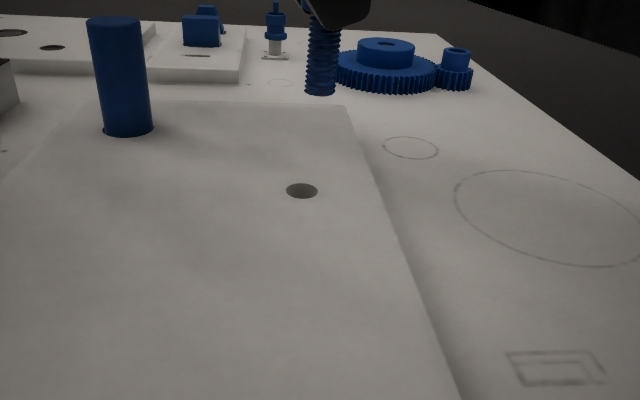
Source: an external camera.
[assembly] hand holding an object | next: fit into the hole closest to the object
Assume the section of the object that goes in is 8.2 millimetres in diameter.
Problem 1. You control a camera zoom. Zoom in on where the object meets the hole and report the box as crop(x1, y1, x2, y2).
crop(180, 0, 420, 240)
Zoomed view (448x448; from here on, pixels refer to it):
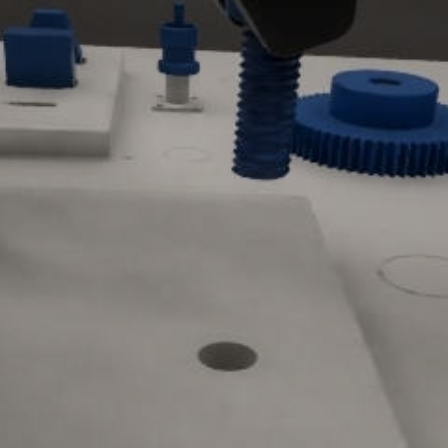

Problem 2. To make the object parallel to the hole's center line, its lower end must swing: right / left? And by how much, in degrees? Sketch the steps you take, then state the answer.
Lower end at (260, 171)
10 mm back along its center line: (267, 99)
If it were straight, that would be at (265, 99)
The difference has a component of 2.0 px right
At about 7.4 px/mm, that's 2.0 / 7.4 = 0.3 mm
Its top leans asin(0.3 / 10) = 2° that way, so its lower end points left
Answer: Right, 2 degrees

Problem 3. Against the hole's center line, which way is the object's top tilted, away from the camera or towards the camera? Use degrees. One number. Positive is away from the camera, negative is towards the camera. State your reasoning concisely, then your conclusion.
Lower end at (260, 171)
10 mm back along its center line: (267, 99)
If it were straight, that would be at (265, 99)
The difference has a component of 0.1 px towards the camera
At about 1.78 px/mm, that's 0.1 / 1.78 = 0.1 mm
Its top leans asin(0.1 / 10) = 1° that way, so its lower end points away from the camera
Answer: -1

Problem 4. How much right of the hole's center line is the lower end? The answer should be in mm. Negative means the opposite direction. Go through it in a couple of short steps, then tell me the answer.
Lower end at (260, 171), hole at (227, 355)
Gap along the axis ≈ 28.2 mm
Pushed straight in, it lands at (249, 347)
Its miss has a component of 21.7 px right
Scale that way ≈ 6.47 px/mm
Offset = 21.7 / 6.47 = 3.4 mm
Answer: 3.4

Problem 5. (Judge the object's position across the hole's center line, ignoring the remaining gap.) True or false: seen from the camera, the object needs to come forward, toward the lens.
True

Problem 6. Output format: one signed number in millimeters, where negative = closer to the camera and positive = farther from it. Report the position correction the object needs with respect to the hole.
-2.9

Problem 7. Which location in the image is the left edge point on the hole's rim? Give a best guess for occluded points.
(198, 353)
